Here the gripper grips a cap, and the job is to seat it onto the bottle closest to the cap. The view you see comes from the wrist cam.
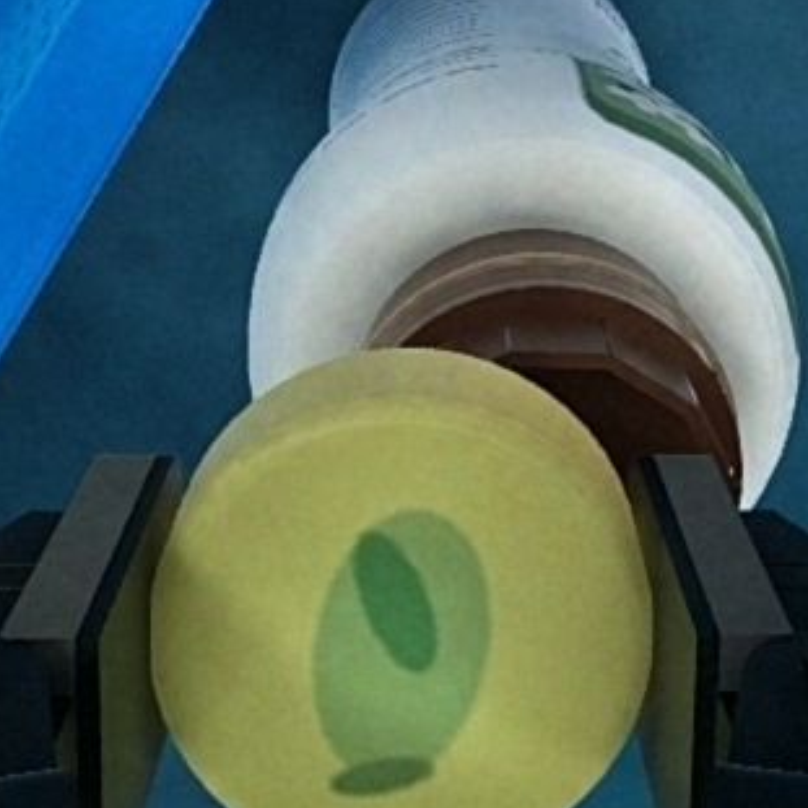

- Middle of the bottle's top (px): x=550, y=532
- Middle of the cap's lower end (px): x=406, y=564
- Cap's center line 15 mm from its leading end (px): x=401, y=646
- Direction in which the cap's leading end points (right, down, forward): [-0.04, -0.17, 0.98]
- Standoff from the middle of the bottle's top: 4 mm
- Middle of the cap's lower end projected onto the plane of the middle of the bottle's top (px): x=407, y=545
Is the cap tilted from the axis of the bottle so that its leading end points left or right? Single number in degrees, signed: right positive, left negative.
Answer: 0
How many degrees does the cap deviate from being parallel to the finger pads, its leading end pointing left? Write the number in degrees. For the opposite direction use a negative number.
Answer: -1
